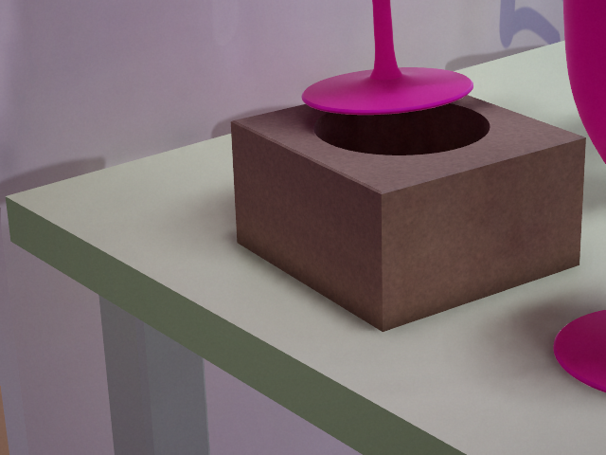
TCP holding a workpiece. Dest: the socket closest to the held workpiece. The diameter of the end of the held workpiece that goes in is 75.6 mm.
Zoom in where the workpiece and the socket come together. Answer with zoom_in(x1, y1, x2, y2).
zoom_in(160, 0, 510, 350)
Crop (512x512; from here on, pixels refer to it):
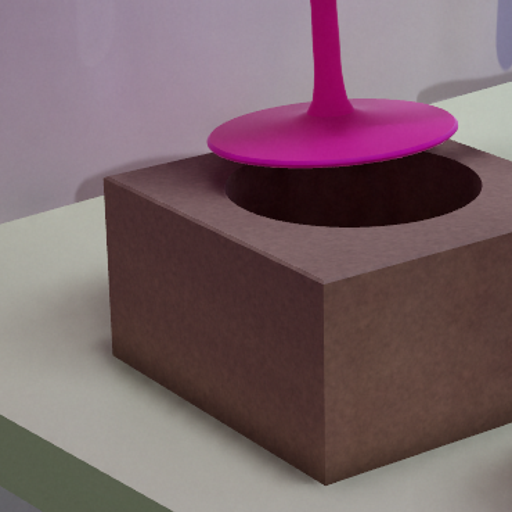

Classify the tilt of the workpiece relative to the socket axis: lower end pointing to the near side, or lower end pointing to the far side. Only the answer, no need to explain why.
near side

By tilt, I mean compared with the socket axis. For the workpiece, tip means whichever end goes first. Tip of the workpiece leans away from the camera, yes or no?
No

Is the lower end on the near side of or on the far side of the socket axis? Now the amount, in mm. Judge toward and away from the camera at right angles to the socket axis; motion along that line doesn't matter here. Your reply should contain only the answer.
11.4 mm to the far side

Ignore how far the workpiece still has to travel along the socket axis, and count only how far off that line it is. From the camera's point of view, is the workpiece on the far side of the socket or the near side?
The far side

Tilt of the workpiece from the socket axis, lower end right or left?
right

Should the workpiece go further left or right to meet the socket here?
right
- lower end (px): x=332, y=135
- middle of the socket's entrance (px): x=352, y=184
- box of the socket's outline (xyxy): [224, 145, 481, 227]
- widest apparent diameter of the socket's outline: 257 px
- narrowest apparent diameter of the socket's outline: 82 px
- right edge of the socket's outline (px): x=482, y=182
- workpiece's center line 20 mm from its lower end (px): x=327, y=69
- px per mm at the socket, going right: 3.4
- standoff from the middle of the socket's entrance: 11.8 mm
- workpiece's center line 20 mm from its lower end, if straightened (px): x=331, y=70
